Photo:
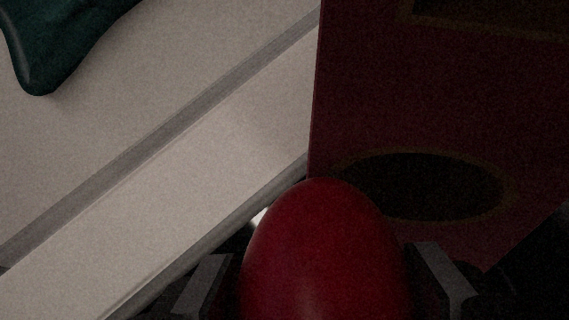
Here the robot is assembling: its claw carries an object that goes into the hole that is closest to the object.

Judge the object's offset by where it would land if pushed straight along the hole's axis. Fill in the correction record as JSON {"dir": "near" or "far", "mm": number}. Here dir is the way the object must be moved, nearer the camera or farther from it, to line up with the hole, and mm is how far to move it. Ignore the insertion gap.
{"dir": "far", "mm": 3.6}
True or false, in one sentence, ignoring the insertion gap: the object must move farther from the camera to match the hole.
True, it must move farther from the camera.
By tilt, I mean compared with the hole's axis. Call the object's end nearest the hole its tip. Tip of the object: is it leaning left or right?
Left.
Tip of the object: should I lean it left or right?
Right.
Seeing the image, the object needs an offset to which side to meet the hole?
The right
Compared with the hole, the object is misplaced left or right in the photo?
Left
